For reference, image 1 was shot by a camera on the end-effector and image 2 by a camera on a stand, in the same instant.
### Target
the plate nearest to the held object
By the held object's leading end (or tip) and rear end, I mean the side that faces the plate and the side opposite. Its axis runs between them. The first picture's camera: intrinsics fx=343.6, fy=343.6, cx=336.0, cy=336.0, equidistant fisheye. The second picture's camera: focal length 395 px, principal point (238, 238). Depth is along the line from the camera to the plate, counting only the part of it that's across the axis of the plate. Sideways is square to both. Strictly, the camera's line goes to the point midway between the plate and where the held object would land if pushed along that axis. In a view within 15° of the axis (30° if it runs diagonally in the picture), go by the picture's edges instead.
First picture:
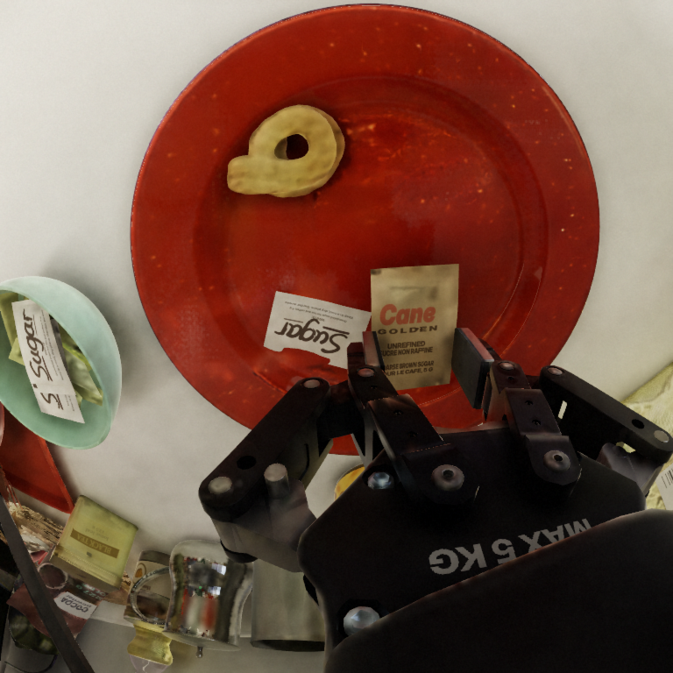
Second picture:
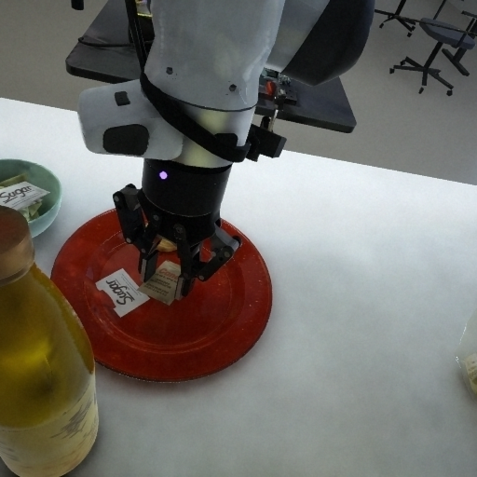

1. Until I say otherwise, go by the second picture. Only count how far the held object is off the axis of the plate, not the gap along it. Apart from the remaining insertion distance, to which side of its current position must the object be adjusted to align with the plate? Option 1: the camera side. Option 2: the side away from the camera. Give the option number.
2
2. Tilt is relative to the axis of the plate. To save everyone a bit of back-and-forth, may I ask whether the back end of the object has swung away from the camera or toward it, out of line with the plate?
Away
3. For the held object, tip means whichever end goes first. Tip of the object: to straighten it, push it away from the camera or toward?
Away
